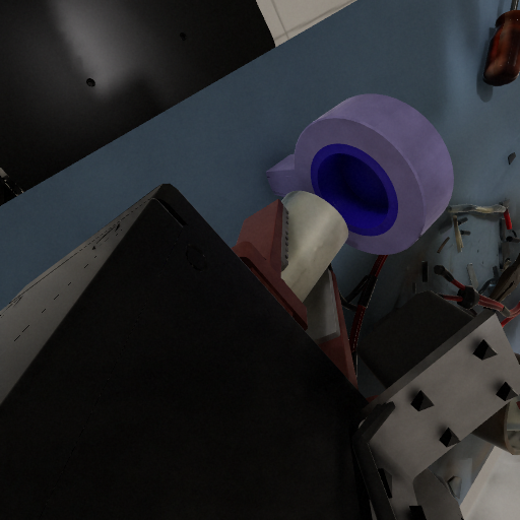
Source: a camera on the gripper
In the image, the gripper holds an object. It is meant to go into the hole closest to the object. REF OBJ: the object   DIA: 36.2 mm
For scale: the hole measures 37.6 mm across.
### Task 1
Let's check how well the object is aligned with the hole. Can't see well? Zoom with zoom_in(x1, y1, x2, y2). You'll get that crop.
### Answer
zoom_in(210, 70, 420, 280)
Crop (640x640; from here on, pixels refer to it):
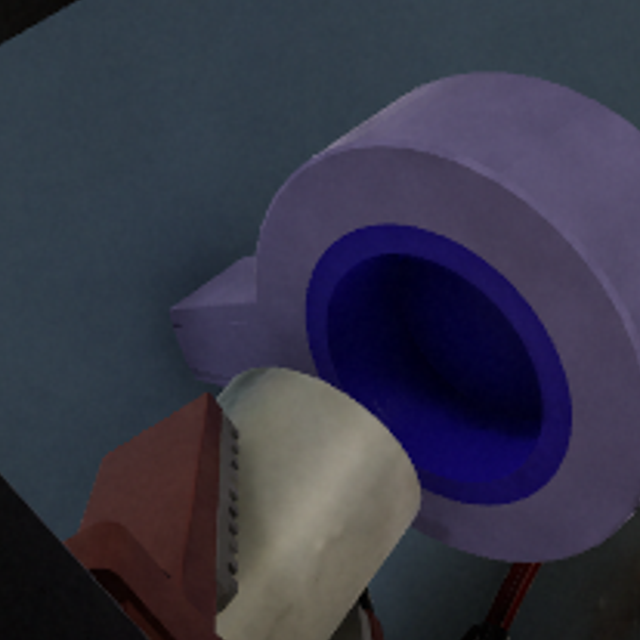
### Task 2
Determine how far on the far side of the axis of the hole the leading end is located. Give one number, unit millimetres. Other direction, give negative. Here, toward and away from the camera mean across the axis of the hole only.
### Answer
20.0
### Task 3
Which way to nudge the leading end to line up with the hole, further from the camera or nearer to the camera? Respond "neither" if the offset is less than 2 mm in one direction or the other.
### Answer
Nearer
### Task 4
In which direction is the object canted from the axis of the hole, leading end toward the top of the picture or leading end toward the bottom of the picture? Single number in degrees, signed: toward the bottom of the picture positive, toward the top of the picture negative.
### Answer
-11
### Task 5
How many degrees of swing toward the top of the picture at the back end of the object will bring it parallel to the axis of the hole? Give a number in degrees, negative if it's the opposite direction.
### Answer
11
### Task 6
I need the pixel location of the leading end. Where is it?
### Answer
x=320, y=451
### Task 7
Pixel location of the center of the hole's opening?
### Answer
x=426, y=374
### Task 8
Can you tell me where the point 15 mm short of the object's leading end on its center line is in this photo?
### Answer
x=268, y=519
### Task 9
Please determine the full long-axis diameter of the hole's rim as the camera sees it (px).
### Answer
262
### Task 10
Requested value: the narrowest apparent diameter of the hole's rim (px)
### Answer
174
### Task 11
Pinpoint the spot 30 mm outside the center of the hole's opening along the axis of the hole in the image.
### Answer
x=288, y=491
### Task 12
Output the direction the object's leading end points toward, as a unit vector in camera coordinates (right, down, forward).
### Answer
[0.59, -0.74, 0.32]
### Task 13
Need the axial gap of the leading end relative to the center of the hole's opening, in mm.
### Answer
9.1
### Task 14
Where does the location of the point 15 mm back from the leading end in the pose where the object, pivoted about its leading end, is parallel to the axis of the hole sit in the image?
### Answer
x=256, y=504
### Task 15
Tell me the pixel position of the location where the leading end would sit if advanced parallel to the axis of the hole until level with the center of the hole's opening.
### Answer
x=357, y=420
